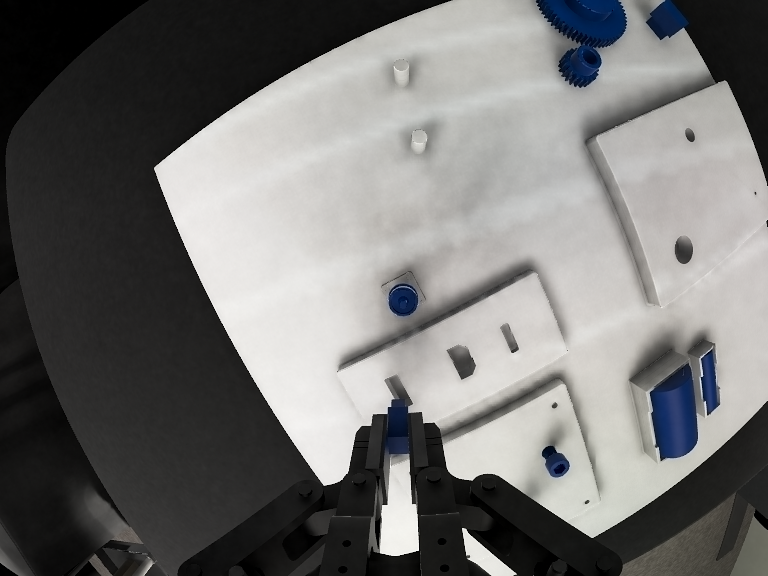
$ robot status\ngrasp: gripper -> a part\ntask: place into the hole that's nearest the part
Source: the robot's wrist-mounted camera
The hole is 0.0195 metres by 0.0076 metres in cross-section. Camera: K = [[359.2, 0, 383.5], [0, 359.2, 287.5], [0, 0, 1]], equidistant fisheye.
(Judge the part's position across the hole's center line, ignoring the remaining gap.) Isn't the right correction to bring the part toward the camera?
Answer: Yes
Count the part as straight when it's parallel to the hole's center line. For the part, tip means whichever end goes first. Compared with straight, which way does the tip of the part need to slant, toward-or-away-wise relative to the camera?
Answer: Away from the camera
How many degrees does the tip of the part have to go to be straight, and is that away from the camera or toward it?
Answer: 5°, away from the camera
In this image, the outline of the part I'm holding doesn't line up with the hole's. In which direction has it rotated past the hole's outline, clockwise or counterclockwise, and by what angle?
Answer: Clockwise, 25°.
